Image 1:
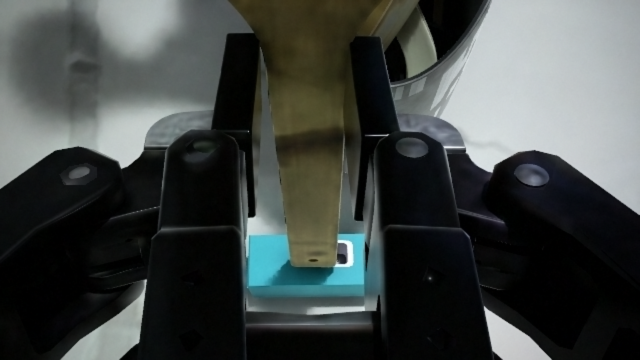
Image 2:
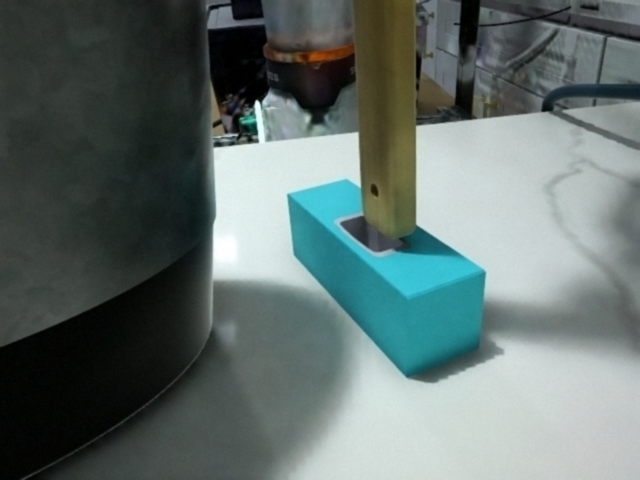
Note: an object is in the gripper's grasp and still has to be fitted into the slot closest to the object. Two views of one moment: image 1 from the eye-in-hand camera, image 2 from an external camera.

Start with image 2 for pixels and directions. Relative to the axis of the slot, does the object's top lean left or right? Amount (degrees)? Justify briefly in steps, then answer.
Lower end at (387, 228)
50 mm back along its center line: (381, 70)
If it were straight, that would be at (385, 69)
The difference has a component of 3.4 px left
At about 3.6 px/mm, that's 3.4 / 3.6 = 0.9 mm
Its top leans asin(0.9 / 50) = 1° that way, so its lower end points right
Answer: left, 1 deg

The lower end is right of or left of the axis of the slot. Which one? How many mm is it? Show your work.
Lower end at (387, 228), slot at (369, 233)
Gap along the axis ≈ 2.5 mm
Pushed straight in, it lands at (387, 235)
Its miss has a component of 17.6 px right
Scale that way ≈ 3.06 px/mm
Offset = 17.6 / 3.06 = 5.8 mm
Answer: right, 5.8 mm

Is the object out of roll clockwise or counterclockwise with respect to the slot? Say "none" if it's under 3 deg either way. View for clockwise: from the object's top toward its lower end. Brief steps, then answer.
Across its lower end, its midline runs from (375, 231) to (398, 225)
Matched to the slot, that would run from (376, 231) to (397, 225)
So it's rolled about 1° clockwise
Answer: none

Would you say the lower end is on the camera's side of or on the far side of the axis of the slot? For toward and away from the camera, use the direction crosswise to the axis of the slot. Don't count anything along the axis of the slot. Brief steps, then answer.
Image 2: lower end at (387, 228), slot at (369, 233)
Image 1: lower end at (313, 259), slot at (322, 253)
Let g be the gap along the axis, d the offset away from image 2's camera, and s the offset to the right in image 2
s ≈ 5.8 mm
In image 2 it looks 1.3 mm out along the axis: 0.88 g + 0.47 d - 0.01 s = 1.3
In image 1 it looks -4.6 mm across the axis (right is positive): 0.86 d - 0.51 s = -4.6
Solving: g = 2.6 mm, d = -1.9 mm
Answer: camera's side

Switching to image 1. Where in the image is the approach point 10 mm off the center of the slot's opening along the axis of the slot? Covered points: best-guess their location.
(322, 248)

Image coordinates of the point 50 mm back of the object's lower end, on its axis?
(312, 229)

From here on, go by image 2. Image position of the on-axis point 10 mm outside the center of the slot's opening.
(368, 205)

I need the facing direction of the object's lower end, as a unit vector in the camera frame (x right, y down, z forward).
[0.09, 0.88, 0.47]

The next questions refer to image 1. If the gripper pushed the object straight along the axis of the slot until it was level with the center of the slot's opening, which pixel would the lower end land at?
(313, 261)

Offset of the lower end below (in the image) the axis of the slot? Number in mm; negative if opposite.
4.1

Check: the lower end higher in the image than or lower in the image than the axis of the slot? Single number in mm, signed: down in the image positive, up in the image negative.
4.1
